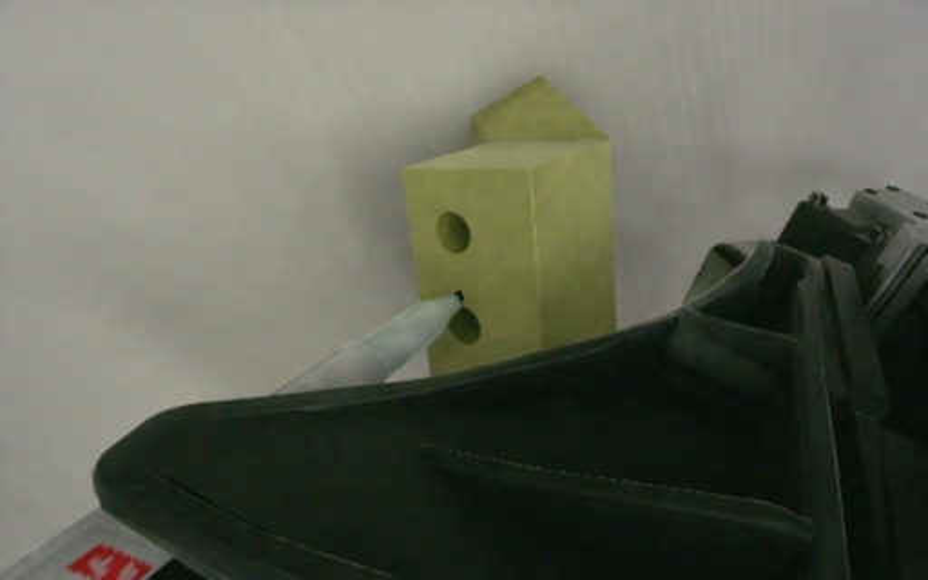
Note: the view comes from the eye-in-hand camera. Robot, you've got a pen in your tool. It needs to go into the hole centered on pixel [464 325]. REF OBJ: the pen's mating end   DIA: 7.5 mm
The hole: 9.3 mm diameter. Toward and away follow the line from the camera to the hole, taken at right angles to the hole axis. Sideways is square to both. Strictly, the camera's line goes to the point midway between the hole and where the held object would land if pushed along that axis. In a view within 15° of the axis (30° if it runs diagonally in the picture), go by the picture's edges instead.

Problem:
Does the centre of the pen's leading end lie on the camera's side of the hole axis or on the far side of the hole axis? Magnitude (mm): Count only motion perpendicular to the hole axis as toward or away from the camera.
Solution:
Camera's side, 6.0 mm
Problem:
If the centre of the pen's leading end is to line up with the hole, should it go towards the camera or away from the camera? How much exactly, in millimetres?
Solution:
Away, 6.0 mm
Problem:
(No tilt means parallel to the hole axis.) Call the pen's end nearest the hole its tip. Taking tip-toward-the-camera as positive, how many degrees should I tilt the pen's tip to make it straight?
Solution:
3 degrees
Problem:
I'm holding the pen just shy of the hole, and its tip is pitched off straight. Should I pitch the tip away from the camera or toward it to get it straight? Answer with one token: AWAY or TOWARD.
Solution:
TOWARD
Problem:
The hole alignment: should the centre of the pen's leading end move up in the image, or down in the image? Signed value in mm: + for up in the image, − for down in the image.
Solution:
-6.0
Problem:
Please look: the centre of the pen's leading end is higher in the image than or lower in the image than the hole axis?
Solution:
Higher
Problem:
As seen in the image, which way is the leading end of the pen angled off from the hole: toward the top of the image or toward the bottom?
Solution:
top
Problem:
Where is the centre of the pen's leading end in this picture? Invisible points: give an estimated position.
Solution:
[461, 295]
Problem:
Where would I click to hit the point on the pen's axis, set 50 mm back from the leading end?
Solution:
[295, 416]
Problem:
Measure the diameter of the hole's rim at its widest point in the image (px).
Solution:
41 px
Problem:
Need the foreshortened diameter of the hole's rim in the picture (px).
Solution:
29 px
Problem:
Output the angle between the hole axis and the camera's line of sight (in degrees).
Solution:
45°
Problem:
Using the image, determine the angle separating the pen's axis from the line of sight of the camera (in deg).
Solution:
40°
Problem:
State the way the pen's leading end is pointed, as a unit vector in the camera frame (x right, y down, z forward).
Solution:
[0.52, -0.37, 0.77]
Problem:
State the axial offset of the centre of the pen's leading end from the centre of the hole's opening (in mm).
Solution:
2.0 mm
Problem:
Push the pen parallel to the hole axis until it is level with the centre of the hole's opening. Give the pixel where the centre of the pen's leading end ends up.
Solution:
[467, 292]
